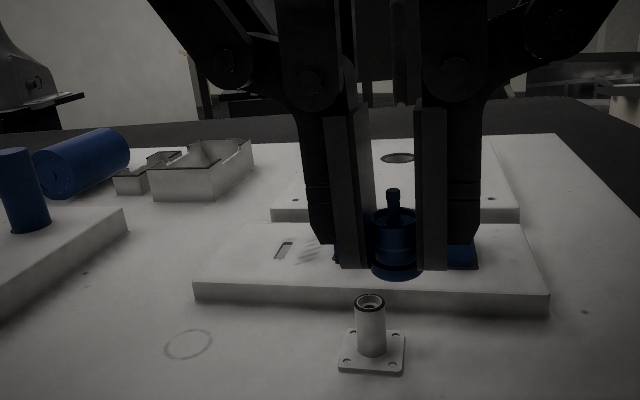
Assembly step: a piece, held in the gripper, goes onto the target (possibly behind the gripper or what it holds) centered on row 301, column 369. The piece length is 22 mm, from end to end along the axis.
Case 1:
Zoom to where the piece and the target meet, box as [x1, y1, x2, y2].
[290, 180, 510, 400]
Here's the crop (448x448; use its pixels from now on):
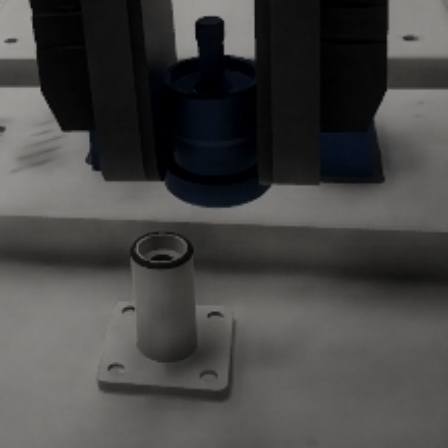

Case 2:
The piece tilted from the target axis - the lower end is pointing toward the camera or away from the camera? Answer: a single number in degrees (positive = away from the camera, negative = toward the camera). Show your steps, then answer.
Lower end at [218, 180]
20 mm back along its center line: [209, 33]
If it were straight, that would be at [213, 31]
The difference has a component of 1.1 px toward the camera
At about 3.06 px/mm, that's 1.1 / 3.06 = 0.4 mm
Its upper end leans asin(0.4 / 20) = 1° that way, so its lower end points away from the camera
Answer: +1

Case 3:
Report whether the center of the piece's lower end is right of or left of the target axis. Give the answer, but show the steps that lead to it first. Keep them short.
Lower end at [218, 180], target at [161, 247]
Gap along the axis ≈ 11.2 mm
Pushed straight on, it lands at [221, 255]
Its miss has a component of 59.7 px right
Scale that way ≈ 7.67 px/mm
Offset = 59.7 / 7.67 = 7.8 mm
Answer: Right

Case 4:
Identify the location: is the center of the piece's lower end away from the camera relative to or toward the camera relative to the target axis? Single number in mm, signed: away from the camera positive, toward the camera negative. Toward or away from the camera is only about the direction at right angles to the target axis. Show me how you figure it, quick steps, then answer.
Lower end at [218, 180], target at [161, 247]
Gap along the axis ≈ 11.2 mm
Pushed straight on, it lands at [221, 255]
Its miss has a component of 9.8 px toward the camera
Scale that way ≈ 4.35 px/mm
Offset = 9.8 / 4.35 = 2.3 mm
Answer: -2.3

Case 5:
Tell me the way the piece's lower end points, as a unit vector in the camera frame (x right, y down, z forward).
[0.11, 0.92, 0.37]
